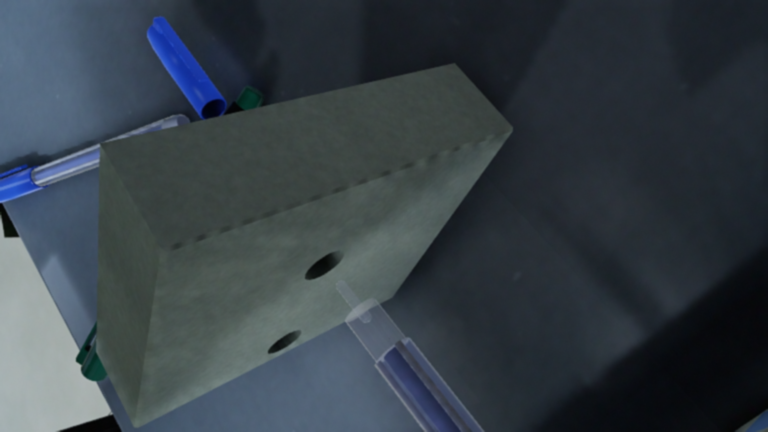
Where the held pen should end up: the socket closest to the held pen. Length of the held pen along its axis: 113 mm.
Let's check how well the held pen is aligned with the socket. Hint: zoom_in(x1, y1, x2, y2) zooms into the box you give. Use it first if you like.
zoom_in(250, 200, 470, 420)
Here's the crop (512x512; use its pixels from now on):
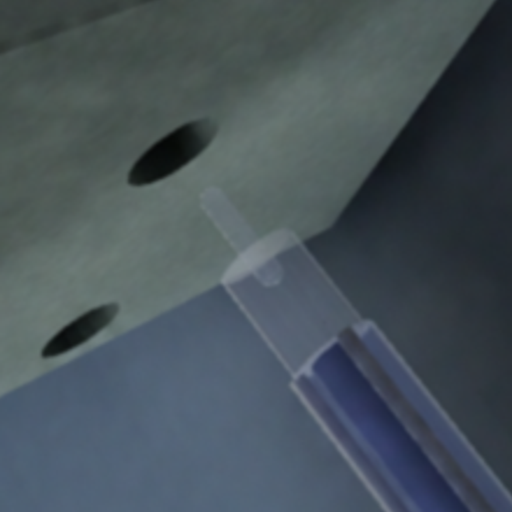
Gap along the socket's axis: 6.9 mm
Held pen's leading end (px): (205, 190)
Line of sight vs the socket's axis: 71 degrees
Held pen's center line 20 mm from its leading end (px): (342, 366)
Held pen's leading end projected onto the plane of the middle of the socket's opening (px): (164, 131)
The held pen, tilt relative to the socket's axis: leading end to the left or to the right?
Left
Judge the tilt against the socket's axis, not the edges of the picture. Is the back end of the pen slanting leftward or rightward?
It slants rightward.
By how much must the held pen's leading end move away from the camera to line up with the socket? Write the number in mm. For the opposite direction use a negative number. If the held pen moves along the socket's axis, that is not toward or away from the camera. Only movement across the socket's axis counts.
+6.4
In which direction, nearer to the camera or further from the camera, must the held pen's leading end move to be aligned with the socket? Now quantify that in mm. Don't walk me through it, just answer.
6.4 mm further
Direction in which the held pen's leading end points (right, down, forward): [-0.61, -0.71, 0.35]
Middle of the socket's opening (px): (174, 152)
